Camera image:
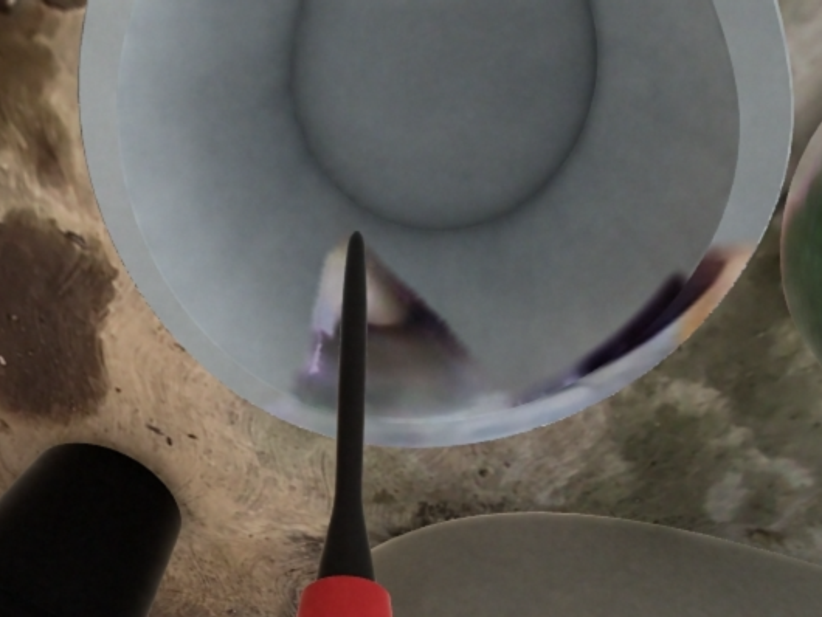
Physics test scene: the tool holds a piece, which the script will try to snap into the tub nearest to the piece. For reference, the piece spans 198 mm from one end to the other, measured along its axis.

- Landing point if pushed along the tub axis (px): [365, 215]
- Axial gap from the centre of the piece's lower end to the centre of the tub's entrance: 16.8 mm
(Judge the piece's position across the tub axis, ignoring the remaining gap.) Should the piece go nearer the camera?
Yes
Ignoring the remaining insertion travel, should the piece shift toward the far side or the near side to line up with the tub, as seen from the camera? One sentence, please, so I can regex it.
It should shift toward the near side.
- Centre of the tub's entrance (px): [402, 193]
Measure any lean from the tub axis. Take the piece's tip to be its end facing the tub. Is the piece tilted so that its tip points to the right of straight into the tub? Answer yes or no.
no
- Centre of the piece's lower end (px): [356, 235]
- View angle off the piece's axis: 37 degrees
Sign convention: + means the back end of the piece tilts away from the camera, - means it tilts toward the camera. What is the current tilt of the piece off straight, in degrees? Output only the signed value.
+10
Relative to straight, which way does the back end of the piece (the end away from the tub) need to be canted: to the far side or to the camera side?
Camera side
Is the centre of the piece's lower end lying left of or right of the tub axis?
Left
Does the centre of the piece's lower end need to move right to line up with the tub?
Yes
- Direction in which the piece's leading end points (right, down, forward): [0.03, -0.81, 0.59]
